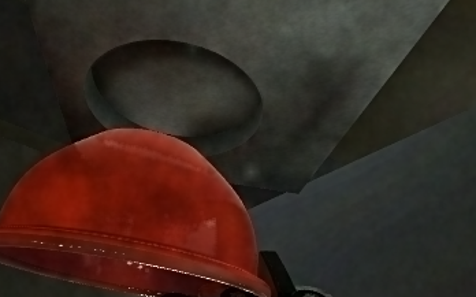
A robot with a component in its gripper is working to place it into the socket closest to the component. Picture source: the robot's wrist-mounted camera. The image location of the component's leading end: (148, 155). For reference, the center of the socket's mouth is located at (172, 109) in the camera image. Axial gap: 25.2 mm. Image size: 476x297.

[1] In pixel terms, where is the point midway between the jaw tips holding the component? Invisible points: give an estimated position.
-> (247, 271)
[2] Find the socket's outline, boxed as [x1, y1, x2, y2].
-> [84, 39, 263, 157]
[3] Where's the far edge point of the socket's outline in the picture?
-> (162, 154)
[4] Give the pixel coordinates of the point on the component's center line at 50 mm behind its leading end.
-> (124, 273)
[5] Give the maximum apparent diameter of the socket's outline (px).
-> 181 px
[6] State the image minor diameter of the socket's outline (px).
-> 114 px
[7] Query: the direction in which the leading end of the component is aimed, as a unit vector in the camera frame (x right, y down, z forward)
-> [0.16, -0.93, 0.33]
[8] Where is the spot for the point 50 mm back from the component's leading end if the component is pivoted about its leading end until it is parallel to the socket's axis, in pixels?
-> (124, 270)
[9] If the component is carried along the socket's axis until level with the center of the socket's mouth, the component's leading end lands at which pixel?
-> (158, 108)
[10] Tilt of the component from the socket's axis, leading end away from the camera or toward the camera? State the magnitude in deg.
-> toward, 6.5 deg
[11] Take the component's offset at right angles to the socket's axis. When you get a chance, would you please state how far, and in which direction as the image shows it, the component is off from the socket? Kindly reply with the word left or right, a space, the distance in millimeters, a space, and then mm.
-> left 6.3 mm
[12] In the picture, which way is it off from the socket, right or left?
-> left
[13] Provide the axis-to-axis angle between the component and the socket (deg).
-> 6.5 deg
